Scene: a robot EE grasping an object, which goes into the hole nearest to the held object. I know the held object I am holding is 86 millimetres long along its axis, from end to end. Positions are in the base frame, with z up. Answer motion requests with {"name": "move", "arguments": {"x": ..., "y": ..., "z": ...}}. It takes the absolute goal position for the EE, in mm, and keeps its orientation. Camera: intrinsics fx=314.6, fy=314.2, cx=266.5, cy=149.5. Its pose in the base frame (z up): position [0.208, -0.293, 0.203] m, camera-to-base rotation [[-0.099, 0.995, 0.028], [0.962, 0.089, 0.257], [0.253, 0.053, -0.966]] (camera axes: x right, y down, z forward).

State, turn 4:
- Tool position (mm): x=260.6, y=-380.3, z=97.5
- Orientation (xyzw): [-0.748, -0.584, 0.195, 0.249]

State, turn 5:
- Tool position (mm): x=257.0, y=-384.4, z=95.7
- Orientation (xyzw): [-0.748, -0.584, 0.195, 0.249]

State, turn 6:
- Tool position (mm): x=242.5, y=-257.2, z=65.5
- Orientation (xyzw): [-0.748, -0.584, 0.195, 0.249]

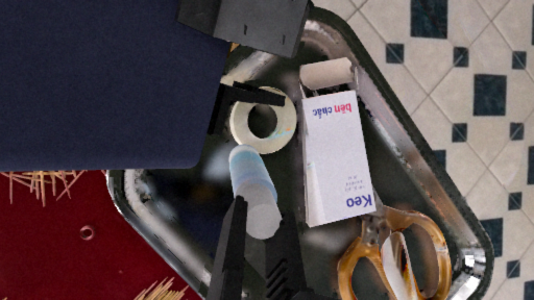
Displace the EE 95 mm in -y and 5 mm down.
{"name": "move", "arguments": {"x": 242.5, "y": -352.2, "z": 60.5}}
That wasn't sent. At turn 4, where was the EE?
x=260.6, y=-380.3, z=97.5
